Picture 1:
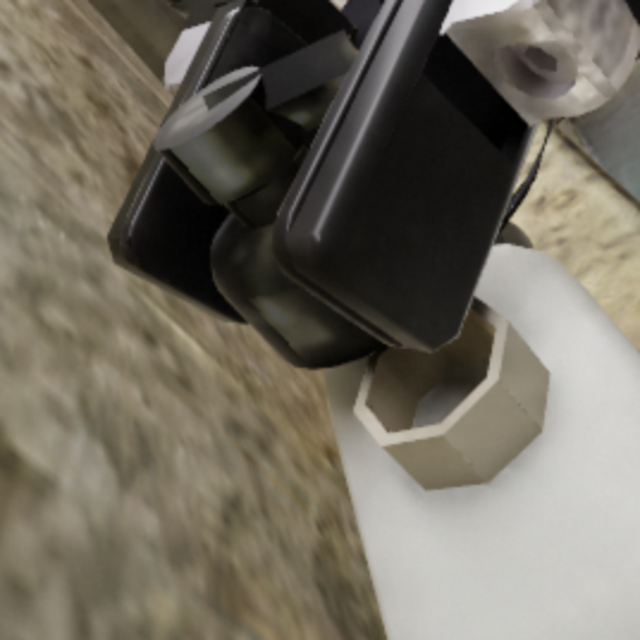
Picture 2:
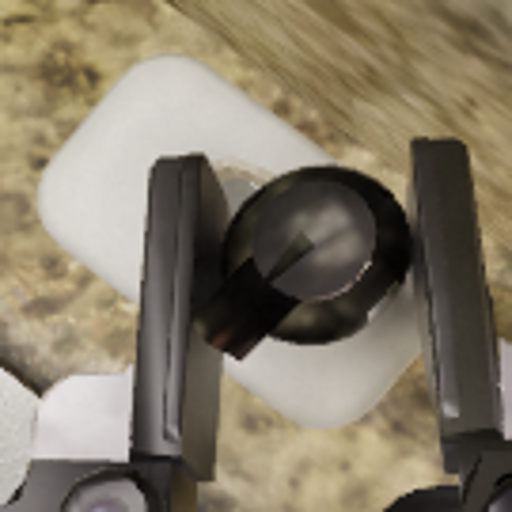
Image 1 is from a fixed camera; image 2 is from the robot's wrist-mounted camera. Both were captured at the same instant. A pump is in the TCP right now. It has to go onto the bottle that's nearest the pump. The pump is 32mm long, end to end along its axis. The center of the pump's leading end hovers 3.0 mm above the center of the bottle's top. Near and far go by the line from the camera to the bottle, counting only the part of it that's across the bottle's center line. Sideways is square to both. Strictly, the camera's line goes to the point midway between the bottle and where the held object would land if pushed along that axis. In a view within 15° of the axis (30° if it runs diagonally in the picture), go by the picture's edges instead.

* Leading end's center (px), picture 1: (366, 295)
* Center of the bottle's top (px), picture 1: (429, 367)
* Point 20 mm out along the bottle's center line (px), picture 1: (318, 243)
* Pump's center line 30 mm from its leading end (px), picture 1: (207, 110)
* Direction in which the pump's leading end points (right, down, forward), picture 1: [0.56, 0.71, 0.43]
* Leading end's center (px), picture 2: (318, 262)
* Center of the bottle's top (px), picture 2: (228, 221)
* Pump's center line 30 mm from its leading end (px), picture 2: (313, 237)
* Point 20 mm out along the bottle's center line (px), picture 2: (212, 196)
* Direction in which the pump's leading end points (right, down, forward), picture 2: [0.02, 0.09, 1.00]
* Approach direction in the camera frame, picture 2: [0.02, 0.11, 0.99]
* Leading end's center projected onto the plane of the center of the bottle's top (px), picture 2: (318, 265)
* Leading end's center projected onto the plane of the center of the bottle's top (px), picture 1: (380, 311)
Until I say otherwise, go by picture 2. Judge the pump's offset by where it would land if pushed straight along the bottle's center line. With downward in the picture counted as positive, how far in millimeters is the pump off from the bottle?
+7 mm
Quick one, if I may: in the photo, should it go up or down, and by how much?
Up, 7 mm
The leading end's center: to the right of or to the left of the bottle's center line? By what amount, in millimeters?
Right, 13 mm
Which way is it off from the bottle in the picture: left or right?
Right
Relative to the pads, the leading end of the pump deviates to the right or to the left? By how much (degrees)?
Left, 2°
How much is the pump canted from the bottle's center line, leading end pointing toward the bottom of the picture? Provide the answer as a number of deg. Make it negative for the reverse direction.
-1
